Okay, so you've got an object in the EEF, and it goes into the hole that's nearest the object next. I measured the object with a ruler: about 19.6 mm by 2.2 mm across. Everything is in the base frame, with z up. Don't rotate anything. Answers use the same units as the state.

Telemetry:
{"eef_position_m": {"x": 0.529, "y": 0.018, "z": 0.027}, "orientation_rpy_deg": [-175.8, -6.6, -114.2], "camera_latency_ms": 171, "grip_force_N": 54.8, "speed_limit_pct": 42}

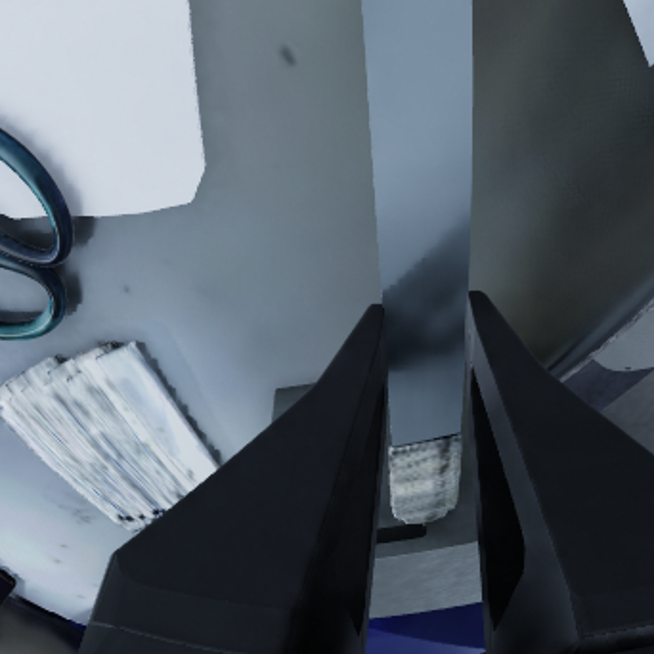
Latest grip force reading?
54.8 N
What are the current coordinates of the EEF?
{"x": 0.529, "y": 0.018, "z": 0.027}
